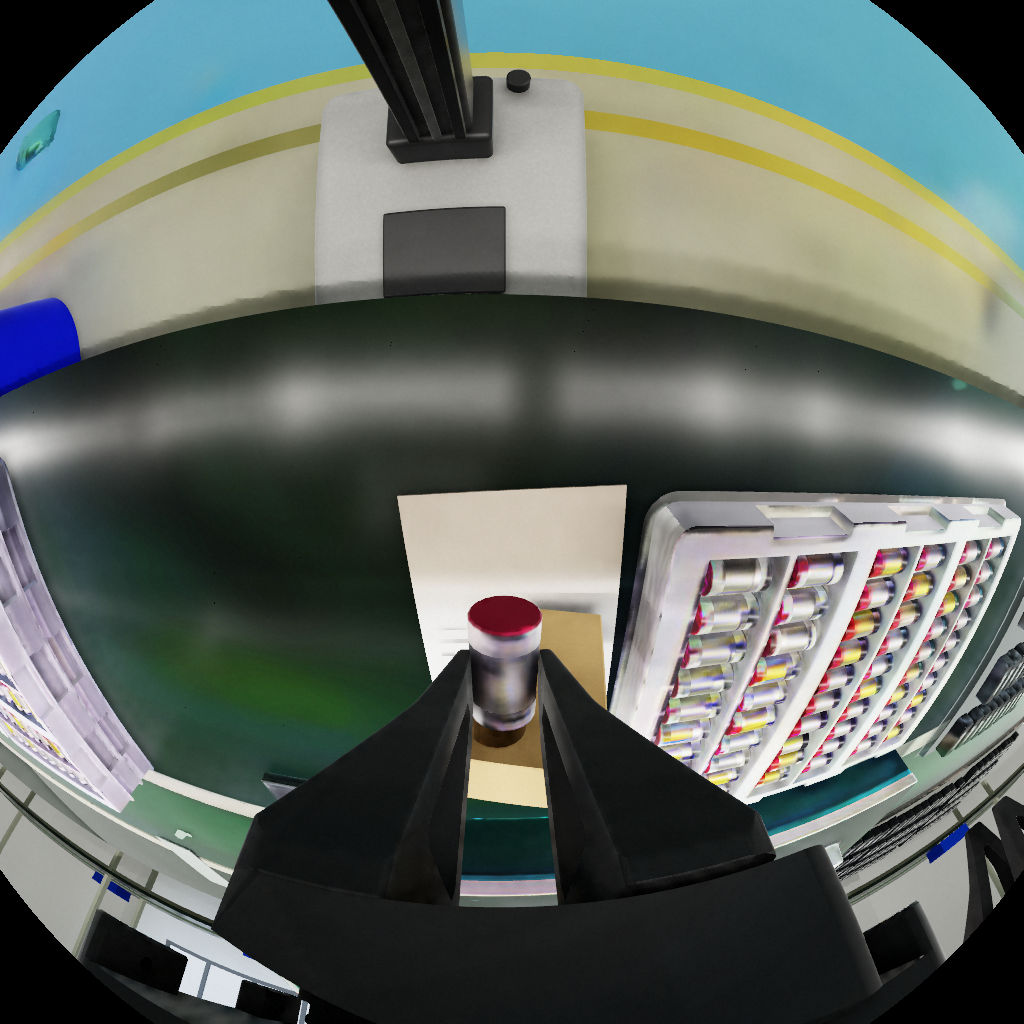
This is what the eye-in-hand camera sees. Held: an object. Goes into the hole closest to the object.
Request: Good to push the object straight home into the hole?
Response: No. Tilt the object's rear end 5° towards the camera, pivoting on its leading end. Shift the object 2 mm left and 8 mm away from the camera. Then push it straight in.
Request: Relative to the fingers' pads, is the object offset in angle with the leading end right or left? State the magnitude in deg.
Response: left, 2°
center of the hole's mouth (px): (496, 724)
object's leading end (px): (502, 709)
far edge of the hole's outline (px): (497, 703)
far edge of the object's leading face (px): (503, 688)
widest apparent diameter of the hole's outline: 59 px
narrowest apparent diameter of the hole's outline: 44 px
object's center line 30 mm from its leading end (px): (504, 625)
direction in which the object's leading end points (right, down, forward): [-0.03, 0.95, 0.31]
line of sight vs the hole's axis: 38°
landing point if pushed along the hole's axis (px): (500, 742)
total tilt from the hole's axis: 5°
